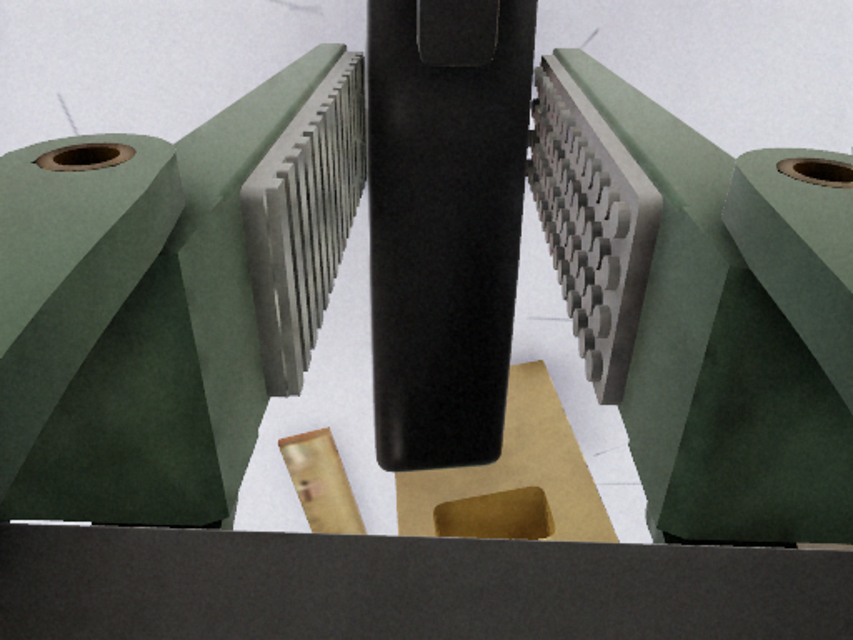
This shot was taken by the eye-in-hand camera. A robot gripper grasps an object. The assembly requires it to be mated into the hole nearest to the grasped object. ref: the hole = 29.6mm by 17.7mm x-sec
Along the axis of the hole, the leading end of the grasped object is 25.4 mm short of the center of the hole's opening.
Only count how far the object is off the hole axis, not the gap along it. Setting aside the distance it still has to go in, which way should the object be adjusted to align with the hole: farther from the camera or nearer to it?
Nearer
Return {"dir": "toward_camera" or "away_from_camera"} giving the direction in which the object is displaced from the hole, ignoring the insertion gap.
{"dir": "away_from_camera"}
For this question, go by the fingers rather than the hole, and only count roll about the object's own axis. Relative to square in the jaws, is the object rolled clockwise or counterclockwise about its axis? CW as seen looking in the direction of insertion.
counterclockwise
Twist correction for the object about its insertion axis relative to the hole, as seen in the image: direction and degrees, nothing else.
clockwise 2°
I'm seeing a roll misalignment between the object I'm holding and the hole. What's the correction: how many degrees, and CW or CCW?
2° CW
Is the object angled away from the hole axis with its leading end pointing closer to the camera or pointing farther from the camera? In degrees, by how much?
2° farther
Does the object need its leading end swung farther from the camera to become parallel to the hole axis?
no
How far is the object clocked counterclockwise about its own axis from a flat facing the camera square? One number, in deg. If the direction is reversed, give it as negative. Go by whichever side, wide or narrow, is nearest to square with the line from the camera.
9
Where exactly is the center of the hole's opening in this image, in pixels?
(492, 519)
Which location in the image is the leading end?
(436, 446)
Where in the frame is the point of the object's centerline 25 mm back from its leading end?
(438, 359)
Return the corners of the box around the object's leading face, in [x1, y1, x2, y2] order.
[374, 419, 502, 476]
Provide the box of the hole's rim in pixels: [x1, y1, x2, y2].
[432, 484, 558, 558]
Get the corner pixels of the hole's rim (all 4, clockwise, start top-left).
(432, 504), (542, 484), (558, 535), (438, 558)
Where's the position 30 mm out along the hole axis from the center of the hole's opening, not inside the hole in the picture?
(475, 428)
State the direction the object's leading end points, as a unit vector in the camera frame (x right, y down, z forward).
[-0.01, 0.85, 0.52]
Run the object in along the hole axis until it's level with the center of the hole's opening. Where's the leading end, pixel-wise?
(452, 522)
